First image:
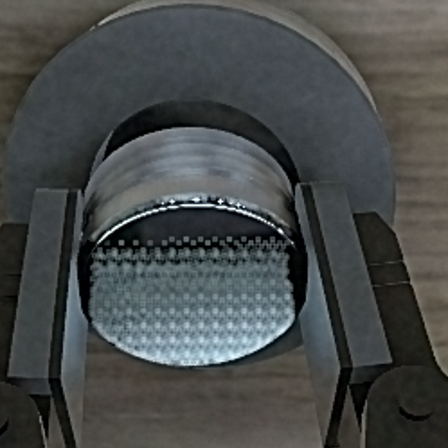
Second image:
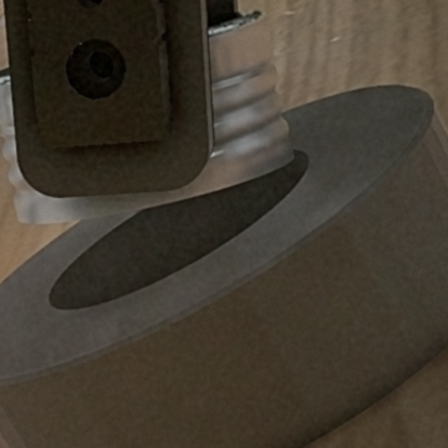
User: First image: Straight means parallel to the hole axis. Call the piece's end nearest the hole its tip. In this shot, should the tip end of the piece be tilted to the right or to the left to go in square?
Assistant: It should be tilted to the right.
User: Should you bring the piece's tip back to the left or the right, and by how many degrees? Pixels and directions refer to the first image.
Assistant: The right, 12.7°
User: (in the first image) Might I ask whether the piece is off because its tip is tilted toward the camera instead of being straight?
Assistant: Yes
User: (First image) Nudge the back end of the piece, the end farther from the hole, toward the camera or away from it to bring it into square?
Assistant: Toward the camera
